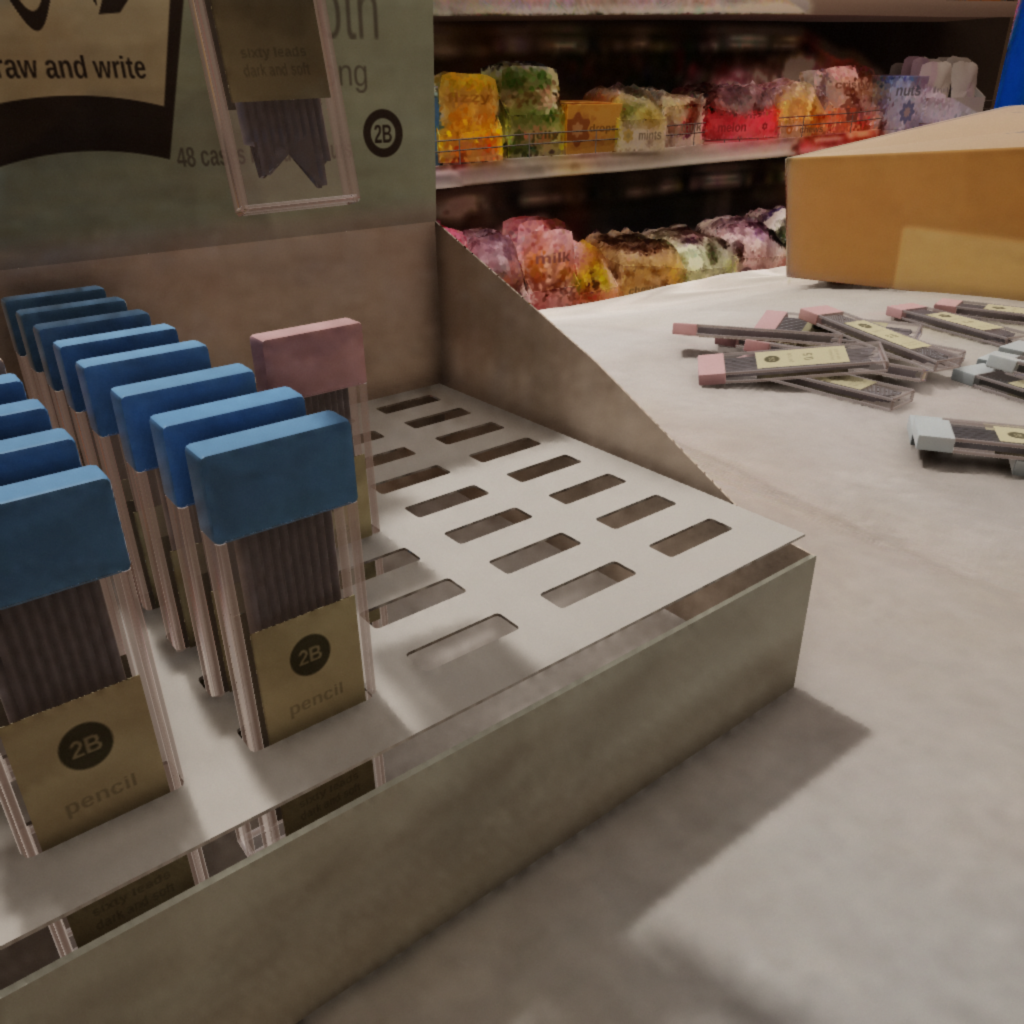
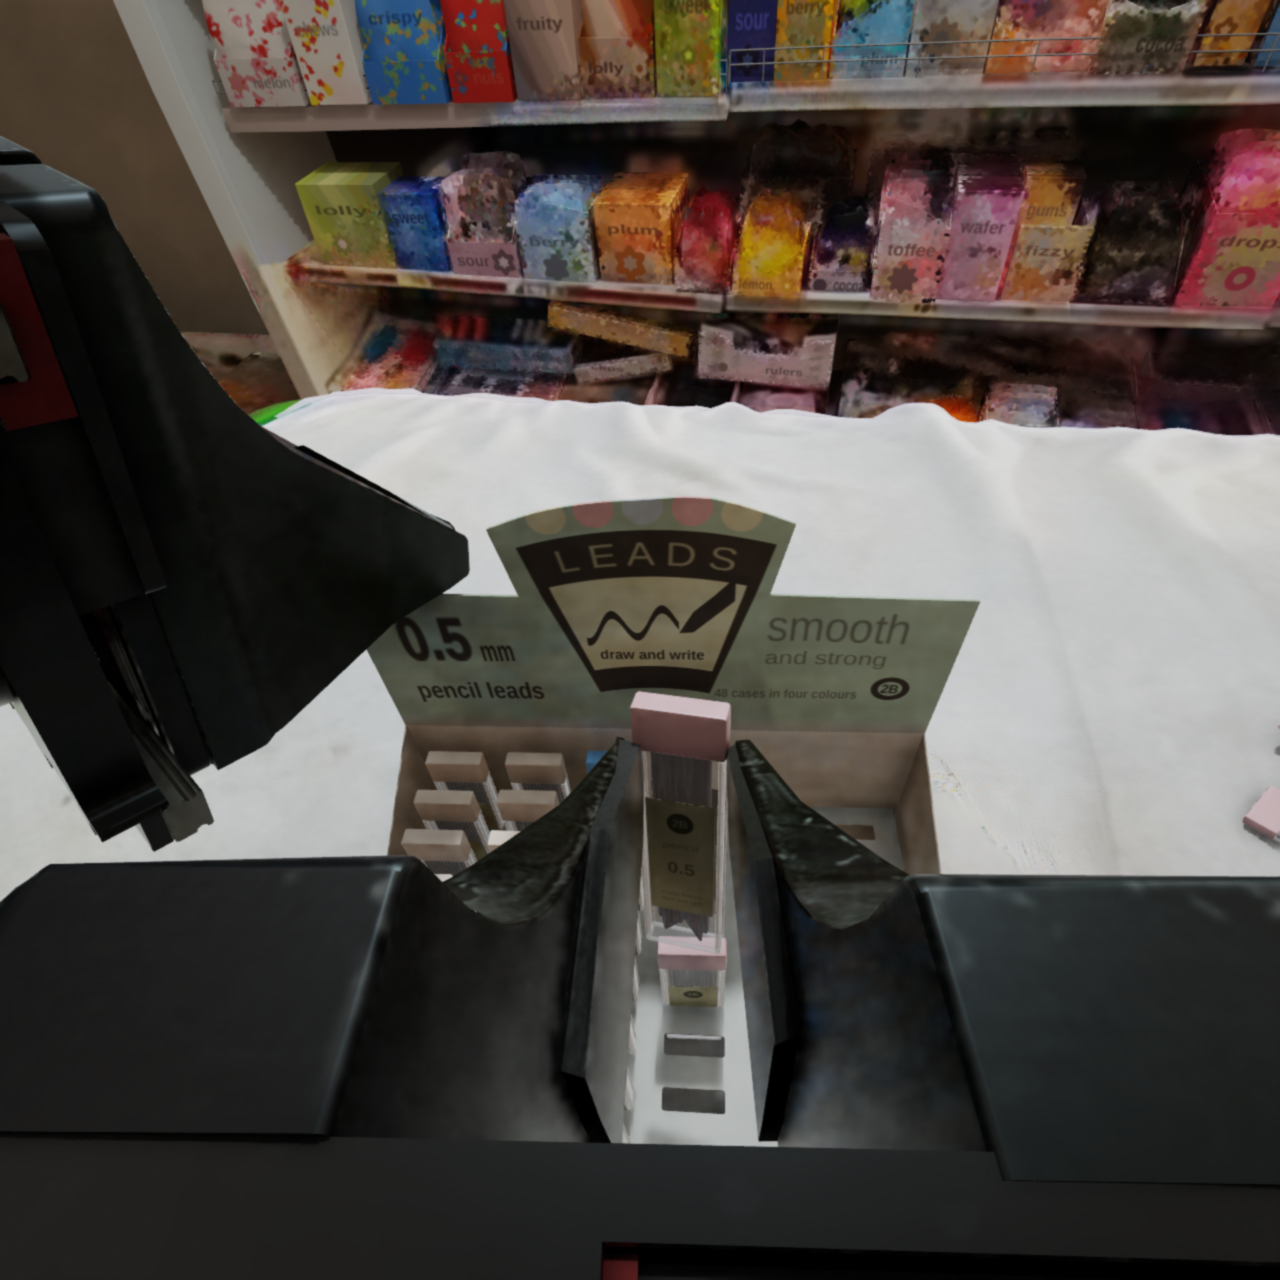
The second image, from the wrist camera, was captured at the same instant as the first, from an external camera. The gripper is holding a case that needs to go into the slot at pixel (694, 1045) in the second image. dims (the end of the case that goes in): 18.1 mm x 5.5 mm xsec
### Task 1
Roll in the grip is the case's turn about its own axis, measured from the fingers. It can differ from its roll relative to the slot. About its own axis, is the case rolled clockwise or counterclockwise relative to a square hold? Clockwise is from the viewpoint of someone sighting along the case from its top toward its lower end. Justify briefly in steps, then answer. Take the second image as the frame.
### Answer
Across its lower end, its midline runs from [648, 930] to [722, 945]
Square in the fingers, that would run from [647, 937] to [722, 938]
So it's rolled about 12° clockwise
Answer: clockwise
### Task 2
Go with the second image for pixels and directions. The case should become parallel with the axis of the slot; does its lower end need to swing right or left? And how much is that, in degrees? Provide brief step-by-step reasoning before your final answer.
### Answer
Lower end at [684, 938]
50 mm back along its center line: [682, 792]
If it were straight, that would be at [680, 835]
The difference has a component of 2.9 px right
At about 5.07 px/mm, that's 2.9 / 5.07 = 0.6 mm
Its top leans asin(0.6 / 50) = 1° that way, so its lower end points left
Answer: right, 1°
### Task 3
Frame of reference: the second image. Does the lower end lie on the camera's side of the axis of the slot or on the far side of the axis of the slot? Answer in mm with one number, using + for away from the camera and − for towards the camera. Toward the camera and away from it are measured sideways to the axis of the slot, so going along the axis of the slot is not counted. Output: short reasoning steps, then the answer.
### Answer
The second image: lower end at [684, 938], slot at [694, 1045]
The first image: lower end at [299, 209], slot at [370, 568]
Let g be the gap along the axis, d the offset away from the second image's camera, and s the offset to the right in the second image
s ≈ -1.5 mm
In the second image it looks 22.8 mm out along the axis: 0.26 g + 0.97 d + 0.01 s = 22.8
In the first image it looks 54.4 mm out along the axis: 0.87 g + 0.43 d + 0.25 s = 54.4
Solving: g = 59.2 mm, d = 7.7 mm
Answer: 7.7
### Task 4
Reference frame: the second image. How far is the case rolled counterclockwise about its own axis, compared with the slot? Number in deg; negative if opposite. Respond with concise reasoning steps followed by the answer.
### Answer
Across its lower end, its midline runs from [648, 930] to [722, 945]
Matched to the slot, that would run from [647, 936] to [722, 939]
So it's rolled about 10° clockwise
Answer: -10
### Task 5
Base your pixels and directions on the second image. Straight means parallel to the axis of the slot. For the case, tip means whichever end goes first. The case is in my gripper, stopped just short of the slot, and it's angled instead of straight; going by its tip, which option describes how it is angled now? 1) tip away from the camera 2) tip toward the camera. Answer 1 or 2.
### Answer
2
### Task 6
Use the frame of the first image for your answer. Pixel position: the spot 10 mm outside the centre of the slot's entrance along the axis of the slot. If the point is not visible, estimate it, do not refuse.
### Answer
[365, 518]
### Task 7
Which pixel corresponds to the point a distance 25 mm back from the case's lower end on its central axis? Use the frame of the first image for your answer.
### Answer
[261, 21]
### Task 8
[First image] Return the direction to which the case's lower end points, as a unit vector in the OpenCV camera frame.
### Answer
[0.14, 0.95, 0.30]
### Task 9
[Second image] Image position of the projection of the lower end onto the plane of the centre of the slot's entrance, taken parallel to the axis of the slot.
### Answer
[688, 1017]
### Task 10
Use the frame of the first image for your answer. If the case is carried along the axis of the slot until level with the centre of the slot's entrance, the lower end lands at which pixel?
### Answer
[340, 555]
